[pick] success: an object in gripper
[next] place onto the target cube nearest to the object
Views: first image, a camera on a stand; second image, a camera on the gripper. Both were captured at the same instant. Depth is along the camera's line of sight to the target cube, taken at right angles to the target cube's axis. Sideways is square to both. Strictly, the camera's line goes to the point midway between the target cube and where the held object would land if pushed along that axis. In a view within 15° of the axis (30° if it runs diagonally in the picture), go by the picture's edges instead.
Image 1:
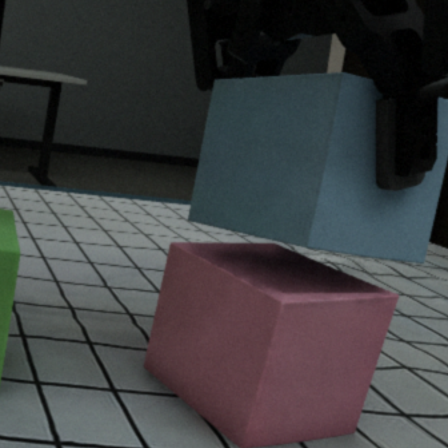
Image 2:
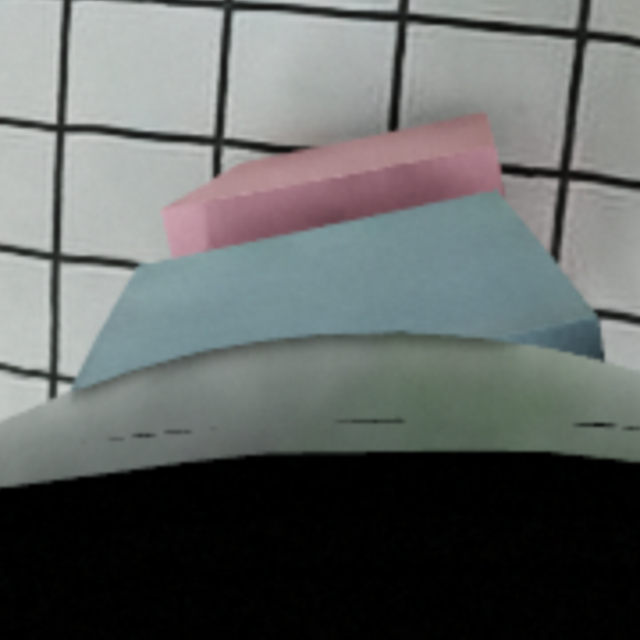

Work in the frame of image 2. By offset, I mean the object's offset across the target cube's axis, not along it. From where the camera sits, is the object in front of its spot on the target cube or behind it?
behind
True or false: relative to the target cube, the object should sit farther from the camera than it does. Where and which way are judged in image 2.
False
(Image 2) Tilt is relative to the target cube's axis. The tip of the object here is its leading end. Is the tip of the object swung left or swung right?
It's swung left.
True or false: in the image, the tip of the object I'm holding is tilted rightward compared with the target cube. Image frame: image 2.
False
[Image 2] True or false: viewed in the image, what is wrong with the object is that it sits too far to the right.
True
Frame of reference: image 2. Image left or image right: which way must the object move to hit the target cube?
Image left
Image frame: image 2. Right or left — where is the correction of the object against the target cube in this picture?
Left
